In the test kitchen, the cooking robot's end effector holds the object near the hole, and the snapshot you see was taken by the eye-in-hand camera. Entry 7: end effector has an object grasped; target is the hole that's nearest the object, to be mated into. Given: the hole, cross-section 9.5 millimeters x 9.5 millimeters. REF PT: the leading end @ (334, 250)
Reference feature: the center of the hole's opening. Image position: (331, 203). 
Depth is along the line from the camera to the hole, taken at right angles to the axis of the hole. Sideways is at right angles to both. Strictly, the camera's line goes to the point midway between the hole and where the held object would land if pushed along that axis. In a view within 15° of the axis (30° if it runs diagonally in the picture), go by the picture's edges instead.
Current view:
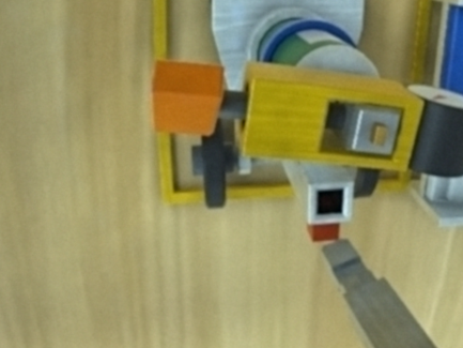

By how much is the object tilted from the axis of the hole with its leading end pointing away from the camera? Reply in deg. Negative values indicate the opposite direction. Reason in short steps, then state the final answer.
If it were straight, the object would be seen about 34° from end-on
It's seen about 33° from end-on
Its back end leans 34 - 33 = 1° towards the camera, so its leading end points away from the camera
Answer: +1

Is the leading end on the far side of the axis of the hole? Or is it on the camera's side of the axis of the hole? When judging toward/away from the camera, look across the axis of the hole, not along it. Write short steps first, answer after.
Leading end at (334, 250), hole at (331, 203)
Gap along the axis ≈ 18.0 mm
Pushed straight in, it lands at (321, 223)
Its miss has a component of 13.4 px away from the camera
Scale that way ≈ 2.58 px/mm
Offset = 13.4 / 2.58 = 5.2 mm
Answer: far side

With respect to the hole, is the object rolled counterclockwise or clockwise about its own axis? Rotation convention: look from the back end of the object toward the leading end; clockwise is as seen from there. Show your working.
Across its leading end, its midline runs from (323, 254) to (344, 245)
Matched to the hole, that would run from (323, 251) to (345, 248)
So it's rolled about 17° counterclockwise
Answer: counterclockwise

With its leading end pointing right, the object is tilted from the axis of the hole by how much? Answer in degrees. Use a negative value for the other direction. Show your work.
Leading end at (334, 250)
30 mm back along its center line: (367, 301)
If it were straight, that would be at (361, 306)
The difference has a component of 7.4 px right
At about 3.77 px/mm, that's 7.4 / 3.77 = 2.0 mm
Its back end leans asin(2.0 / 30) = 4° that way, so its leading end points left
Answer: -4

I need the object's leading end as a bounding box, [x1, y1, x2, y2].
[320, 236, 347, 263]

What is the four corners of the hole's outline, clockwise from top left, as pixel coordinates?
(316, 190), (346, 188), (345, 215), (315, 218)

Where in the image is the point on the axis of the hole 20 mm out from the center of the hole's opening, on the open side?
(346, 231)

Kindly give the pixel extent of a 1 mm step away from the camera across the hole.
2.6

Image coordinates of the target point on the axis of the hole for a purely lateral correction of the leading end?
(345, 228)
